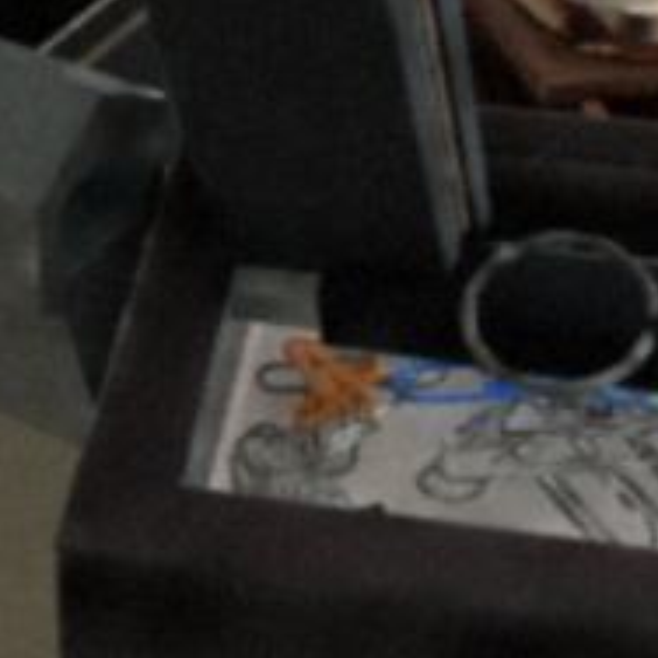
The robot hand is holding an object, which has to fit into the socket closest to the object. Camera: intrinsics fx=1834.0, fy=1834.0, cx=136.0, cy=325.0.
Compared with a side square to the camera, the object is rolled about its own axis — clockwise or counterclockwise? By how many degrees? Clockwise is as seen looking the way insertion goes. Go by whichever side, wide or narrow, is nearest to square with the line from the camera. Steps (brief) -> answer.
Across its leading end, its midline runs from (245, 256) to (251, 290)
Square to the camera, that would run from (250, 253) to (245, 294)
So it's rolled about 36° counterclockwise
=> Counterclockwise, 36 degrees
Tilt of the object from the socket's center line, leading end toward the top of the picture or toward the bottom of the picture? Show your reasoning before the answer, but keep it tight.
Leading end at (248, 273)
30 mm back along its center line: (512, 307)
If it were straight, that would be at (500, 369)
The difference has a component of 62.4 px toward the top of the picture
At about 9.77 px/mm, that's 62.4 / 9.77 = 6.4 mm
Its back end leans asin(6.4 / 30) = 12° that way, so its leading end points toward the bottom of the picture
=> Down
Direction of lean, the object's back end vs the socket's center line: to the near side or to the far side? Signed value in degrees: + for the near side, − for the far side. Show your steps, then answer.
If it were straight, the object would be seen about 68° from end-on
It's seen about 65° from end-on
Its back end leans 68 - 65 = 3° to the near side, so its leading end points to the far side
=> 3
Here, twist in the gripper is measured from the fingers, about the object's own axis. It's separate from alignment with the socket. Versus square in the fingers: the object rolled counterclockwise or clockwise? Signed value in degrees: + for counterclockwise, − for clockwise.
-1
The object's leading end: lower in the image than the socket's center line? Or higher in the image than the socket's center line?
Lower
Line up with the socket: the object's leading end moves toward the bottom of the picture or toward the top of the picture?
Up
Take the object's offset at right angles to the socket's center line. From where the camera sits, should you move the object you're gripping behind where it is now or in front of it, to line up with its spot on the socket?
In front
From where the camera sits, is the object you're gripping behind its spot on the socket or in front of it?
Behind
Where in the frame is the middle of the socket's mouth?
(105, 205)
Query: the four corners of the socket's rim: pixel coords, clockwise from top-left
(60, 199), (145, 125), (145, 211), (63, 286)
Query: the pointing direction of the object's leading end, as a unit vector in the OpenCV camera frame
[-0.87, -0.13, 0.47]
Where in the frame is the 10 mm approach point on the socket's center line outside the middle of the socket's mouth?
(181, 234)
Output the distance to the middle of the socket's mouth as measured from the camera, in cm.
20.5 cm
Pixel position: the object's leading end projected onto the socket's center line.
(239, 256)
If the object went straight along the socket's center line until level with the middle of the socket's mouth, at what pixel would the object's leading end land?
(116, 223)
